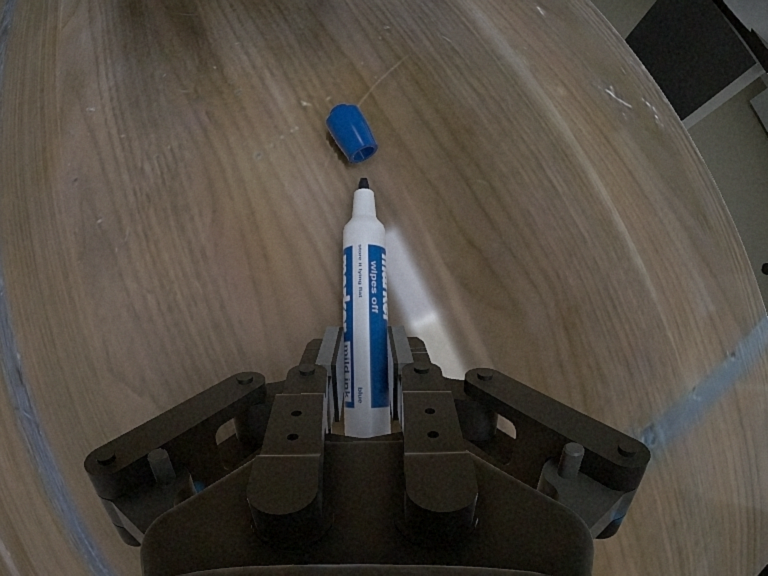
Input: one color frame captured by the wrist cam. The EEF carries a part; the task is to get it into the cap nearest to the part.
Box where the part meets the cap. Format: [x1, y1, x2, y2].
[290, 120, 410, 240]
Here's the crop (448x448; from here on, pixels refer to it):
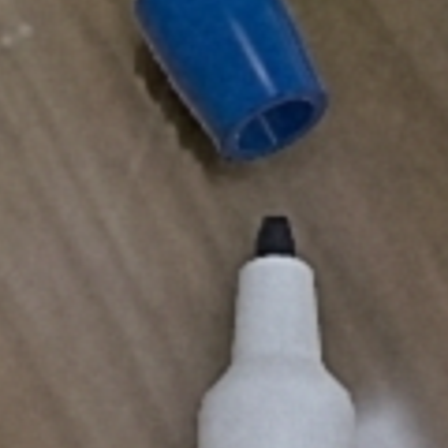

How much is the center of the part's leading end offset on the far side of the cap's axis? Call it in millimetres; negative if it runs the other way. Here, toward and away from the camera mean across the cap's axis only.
-1.5

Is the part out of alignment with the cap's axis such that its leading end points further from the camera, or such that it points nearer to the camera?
Further

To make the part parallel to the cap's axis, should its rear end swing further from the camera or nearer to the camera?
Further

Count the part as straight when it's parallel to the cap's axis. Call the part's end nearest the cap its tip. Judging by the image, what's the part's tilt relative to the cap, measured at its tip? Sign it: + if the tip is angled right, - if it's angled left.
24°

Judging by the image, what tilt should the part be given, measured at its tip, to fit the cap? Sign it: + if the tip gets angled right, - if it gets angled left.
-24°
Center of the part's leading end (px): x=271, y=211
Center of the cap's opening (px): x=275, y=126
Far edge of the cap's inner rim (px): x=283, y=141
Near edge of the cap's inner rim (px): x=267, y=110
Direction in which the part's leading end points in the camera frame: [-0.02, -0.97, 0.22]
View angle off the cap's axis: 65°
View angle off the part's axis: 61°
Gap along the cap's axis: 10.6 mm
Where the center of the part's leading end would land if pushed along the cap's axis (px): x=233, y=143
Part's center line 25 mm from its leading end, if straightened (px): x=365, y=384
